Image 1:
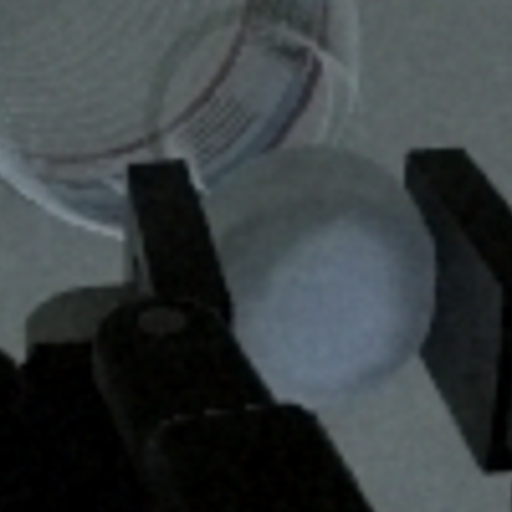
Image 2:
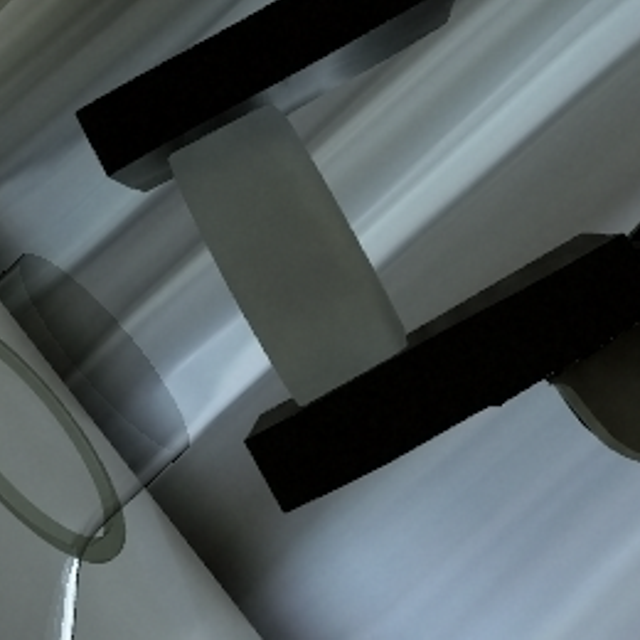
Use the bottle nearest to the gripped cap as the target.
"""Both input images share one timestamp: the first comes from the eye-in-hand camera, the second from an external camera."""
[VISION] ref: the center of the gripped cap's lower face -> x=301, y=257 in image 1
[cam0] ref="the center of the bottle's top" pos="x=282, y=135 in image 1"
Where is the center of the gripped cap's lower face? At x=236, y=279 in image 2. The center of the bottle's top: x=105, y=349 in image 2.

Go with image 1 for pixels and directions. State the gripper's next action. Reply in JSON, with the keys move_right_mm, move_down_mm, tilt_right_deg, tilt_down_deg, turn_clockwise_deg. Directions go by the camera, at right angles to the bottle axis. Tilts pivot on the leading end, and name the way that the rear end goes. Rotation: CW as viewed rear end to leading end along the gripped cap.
{"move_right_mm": 1.9, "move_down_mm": -10.8, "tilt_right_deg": 13, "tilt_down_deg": -4, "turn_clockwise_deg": 0}
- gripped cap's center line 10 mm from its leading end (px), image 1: x=318, y=298
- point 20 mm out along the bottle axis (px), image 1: x=354, y=190
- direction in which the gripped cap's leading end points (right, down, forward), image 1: [-0.03, -0.35, 0.94]
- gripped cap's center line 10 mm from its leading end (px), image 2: x=326, y=229
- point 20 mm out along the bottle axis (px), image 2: x=272, y=199
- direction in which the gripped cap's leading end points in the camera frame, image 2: [-0.88, 0.48, 0.02]
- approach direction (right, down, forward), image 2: [-0.74, 0.67, 0.03]
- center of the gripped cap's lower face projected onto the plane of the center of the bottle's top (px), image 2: x=147, y=358
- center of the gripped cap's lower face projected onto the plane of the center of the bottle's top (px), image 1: x=263, y=222

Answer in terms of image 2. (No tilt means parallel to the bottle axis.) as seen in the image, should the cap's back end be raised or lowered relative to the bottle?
it should be raised.

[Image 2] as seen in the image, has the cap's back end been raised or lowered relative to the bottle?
it's been lowered.
